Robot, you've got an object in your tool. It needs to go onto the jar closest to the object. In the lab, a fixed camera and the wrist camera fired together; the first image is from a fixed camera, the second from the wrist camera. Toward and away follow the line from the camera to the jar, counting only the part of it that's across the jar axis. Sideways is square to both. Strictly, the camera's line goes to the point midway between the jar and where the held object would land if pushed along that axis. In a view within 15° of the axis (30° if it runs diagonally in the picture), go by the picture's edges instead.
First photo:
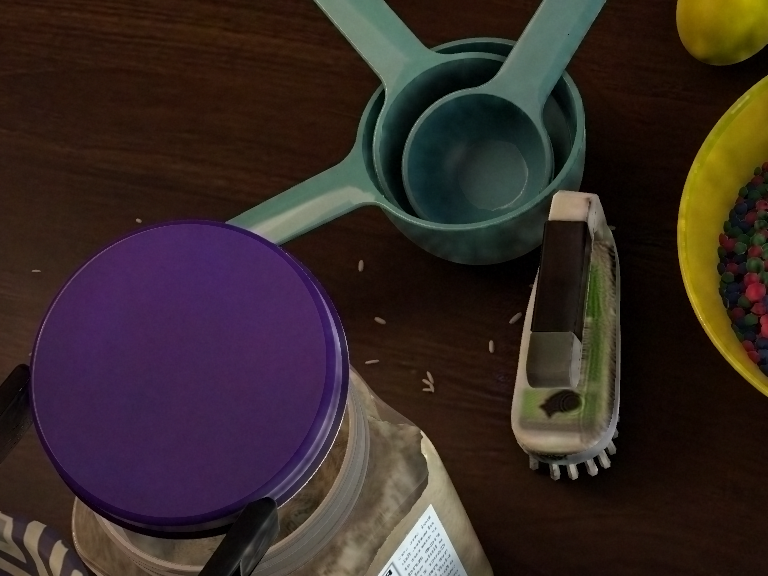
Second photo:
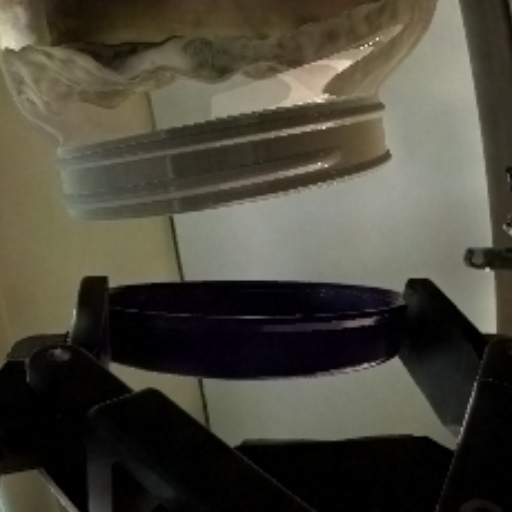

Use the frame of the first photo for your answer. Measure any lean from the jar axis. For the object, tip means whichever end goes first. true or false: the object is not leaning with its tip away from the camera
false
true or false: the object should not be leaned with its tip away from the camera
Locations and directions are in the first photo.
true
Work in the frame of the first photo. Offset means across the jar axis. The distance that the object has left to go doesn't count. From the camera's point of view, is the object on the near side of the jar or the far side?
The far side.
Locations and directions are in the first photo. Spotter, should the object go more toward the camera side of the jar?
Yes
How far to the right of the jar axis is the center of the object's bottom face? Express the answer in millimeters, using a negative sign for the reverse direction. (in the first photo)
+3
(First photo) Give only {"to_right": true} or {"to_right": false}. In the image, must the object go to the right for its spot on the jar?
{"to_right": false}
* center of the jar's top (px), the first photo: [218, 437]
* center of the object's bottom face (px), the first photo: [191, 379]
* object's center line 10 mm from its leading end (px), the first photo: [182, 371]
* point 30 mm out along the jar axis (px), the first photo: [188, 395]
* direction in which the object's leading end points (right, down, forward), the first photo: [0.15, 0.29, 0.95]
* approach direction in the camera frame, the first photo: [0.22, 0.49, 0.84]
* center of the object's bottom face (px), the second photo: [245, 294]
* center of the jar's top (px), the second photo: [227, 185]
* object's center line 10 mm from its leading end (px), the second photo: [245, 328]
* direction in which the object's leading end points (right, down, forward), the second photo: [0.00, -1.00, -0.02]
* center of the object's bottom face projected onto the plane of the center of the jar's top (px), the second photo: [228, 183]
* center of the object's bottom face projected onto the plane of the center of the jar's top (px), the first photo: [223, 425]
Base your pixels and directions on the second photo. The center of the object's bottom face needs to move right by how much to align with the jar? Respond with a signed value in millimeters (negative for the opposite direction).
0
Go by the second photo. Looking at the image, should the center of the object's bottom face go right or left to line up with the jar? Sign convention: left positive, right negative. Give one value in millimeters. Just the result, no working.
0
